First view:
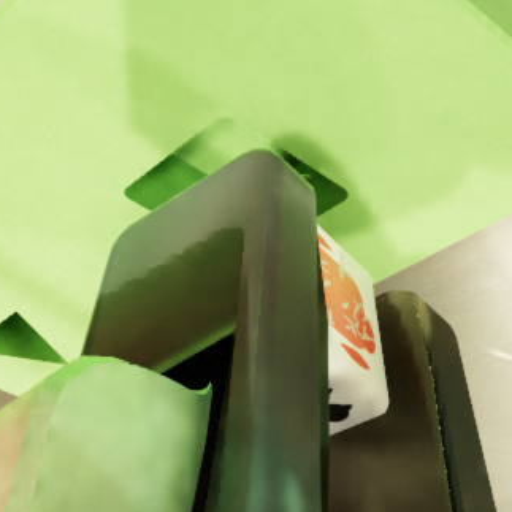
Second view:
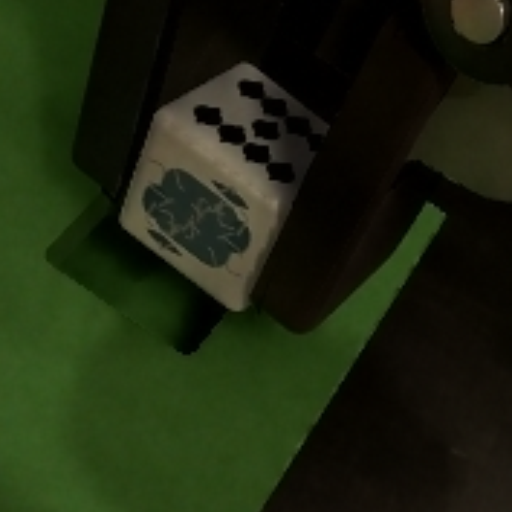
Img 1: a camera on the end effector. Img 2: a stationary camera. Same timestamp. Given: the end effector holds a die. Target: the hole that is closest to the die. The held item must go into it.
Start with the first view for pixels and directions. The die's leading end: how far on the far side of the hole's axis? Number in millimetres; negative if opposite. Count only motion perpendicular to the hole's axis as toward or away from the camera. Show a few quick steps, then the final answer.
The first view: leading end at [268, 262], hole at [234, 194]
The second view: leading end at [218, 240], hole at [160, 257]
Let g be the gap along the axis, d the offset away from the first view's camera, and s the offset to the right in the first view
s ≈ 4.1 mm
In the first view it looks 6.8 mm out along the axis: 0.79 g + 0.61 d - 0.02 s = 6.8
In the second view it looks 4.5 mm out along the axis: 0.62 g - 0.69 d + 0.38 s = 4.5
Solving: g = 7.1 mm, d = 2.1 mm
Answer: +2.1
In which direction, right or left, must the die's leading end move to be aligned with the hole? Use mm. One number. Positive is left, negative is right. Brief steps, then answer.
Leading end at [268, 262], hole at [234, 194]
Gap along the axis ≈ 7.0 mm
Pushed straight in, it lands at [270, 208]
Its miss has a component of 36.6 px right
Scale that way ≈ 9.0 px/mm
Offset = 36.6 / 9.0 = 4.1 mm
Answer: +4.1
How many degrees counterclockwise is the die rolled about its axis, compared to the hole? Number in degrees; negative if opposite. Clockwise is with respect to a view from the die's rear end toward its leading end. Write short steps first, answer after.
Across its leading end, its midline runs from [212, 293] to [329, 229]
Matched to the hole, that would run from [219, 299] to [322, 223]
So it's rolled about 9° clockwise
Answer: -9
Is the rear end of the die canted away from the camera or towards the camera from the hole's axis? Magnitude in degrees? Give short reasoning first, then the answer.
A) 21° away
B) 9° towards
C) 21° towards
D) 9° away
If it were straight, the die would be seen about 57° from end-on
It's seen about 48° from end-on
Its rear end leans 57 - 48 = 9° towards the camera, so its leading end points away from the camera
Answer: B
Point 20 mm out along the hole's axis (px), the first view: [220, 370]
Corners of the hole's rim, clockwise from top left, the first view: [118, 193], [223, 111], [354, 194], [243, 261]
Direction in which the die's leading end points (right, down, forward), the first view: [0.05, -0.54, 0.84]
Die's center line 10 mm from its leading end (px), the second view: [246, 173]
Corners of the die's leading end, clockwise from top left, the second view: [111, 225], [201, 166], [315, 254], [236, 321]
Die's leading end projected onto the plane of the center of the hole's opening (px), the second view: [198, 276]
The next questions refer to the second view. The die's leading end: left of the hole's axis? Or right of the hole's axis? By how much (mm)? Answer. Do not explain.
4.6 mm right
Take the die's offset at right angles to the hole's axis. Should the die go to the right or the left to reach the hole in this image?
The left
